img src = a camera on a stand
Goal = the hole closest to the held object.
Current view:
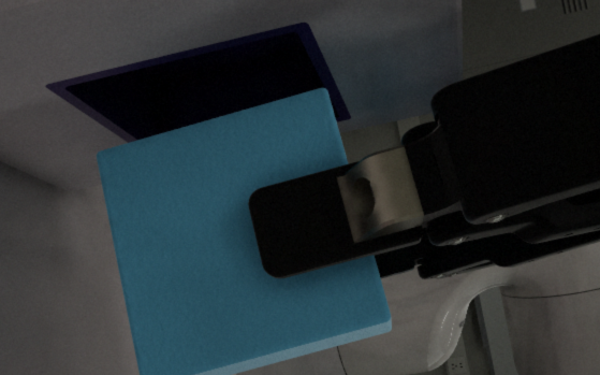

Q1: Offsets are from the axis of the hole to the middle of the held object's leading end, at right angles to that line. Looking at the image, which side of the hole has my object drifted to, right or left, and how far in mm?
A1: Right, 3.1 mm
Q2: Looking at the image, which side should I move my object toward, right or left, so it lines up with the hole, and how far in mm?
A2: Left, 3.1 mm
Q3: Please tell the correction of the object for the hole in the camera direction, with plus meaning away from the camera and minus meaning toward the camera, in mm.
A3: -3.1 mm
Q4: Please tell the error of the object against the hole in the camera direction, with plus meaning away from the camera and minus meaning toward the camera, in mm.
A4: +3.1 mm
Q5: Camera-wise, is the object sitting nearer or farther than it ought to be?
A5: farther
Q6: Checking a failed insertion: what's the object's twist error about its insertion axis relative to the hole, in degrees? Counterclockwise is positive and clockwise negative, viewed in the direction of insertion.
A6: -5°
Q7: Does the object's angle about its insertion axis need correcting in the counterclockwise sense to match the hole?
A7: Yes.
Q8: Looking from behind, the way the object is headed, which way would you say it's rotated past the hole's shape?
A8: Clockwise.
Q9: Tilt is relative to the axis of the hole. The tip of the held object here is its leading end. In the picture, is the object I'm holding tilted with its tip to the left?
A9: Yes
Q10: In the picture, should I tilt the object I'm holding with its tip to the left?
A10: No
